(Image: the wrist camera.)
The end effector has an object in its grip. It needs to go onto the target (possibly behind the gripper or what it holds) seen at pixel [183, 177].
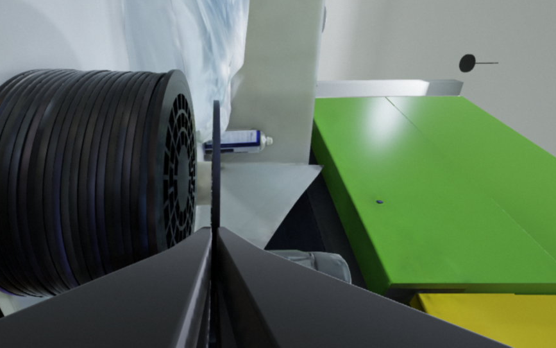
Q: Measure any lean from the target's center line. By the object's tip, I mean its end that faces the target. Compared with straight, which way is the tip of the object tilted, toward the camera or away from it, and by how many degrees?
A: Toward the camera, 5°

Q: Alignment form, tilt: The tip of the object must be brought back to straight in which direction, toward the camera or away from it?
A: The tip must be brought back 5° away from the camera.

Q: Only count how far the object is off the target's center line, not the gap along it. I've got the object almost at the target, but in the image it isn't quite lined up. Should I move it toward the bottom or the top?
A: top
